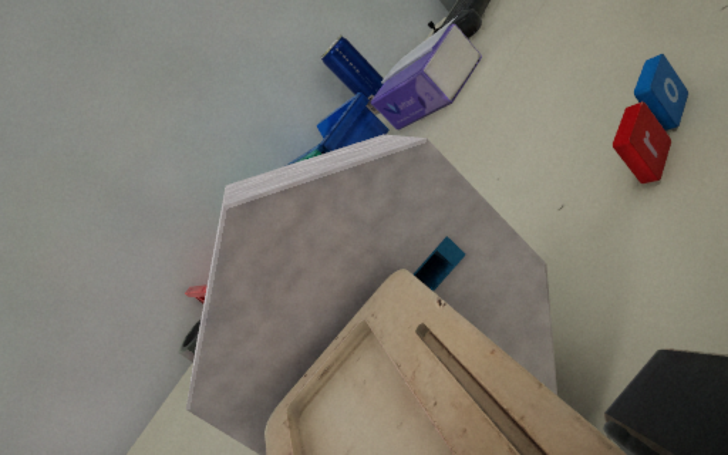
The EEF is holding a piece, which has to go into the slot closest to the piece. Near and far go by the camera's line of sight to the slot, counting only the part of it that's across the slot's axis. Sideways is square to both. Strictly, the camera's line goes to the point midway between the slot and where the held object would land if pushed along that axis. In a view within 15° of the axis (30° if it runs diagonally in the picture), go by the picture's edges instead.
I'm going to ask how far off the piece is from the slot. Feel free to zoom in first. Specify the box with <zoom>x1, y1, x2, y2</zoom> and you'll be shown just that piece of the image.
<zoom>150, 65, 540, 455</zoom>
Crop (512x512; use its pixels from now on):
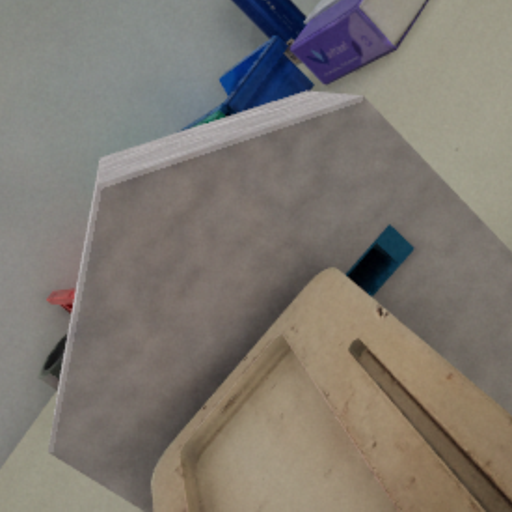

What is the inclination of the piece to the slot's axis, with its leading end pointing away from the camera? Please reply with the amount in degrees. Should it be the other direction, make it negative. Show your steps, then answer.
If it were straight, the piece would be seen about 29° from end-on
It's seen about 28° from end-on
Its back end leans 29 - 28 = 1° closer to the camera, so its leading end points farther from the camera
Final answer: 1

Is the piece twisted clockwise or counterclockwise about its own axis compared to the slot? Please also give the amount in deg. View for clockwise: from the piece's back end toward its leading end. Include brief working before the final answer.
Across its leading end, its midline runs from [169, 467] to [331, 279]
Matched to the slot, that would run from [168, 466] to [332, 280]
So it's rolled about 1° counterclockwise
Final answer: Counterclockwise, 1°

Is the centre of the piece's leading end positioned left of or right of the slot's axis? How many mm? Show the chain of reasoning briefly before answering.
Leading end at [250, 372], slot at [302, 350]
Gap along the axis ≈ 4.9 mm
Pushed straight in, it lands at [246, 363]
Its miss has a component of 54.8 px left
Scale that way ≈ 4.16 px/mm
Offset = 54.8 / 4.16 = 13.2 mm
Final answer: Left, 13.2 mm
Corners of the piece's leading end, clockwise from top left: [319, 269], [342, 288], [182, 475], [156, 458]
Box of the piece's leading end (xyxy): [156, 269, 342, 475]
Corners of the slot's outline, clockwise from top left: [376, 242], [398, 263], [228, 457], [203, 439]
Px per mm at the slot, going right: 4.1
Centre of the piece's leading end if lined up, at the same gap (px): [308, 359]
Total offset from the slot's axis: 14.1 mm
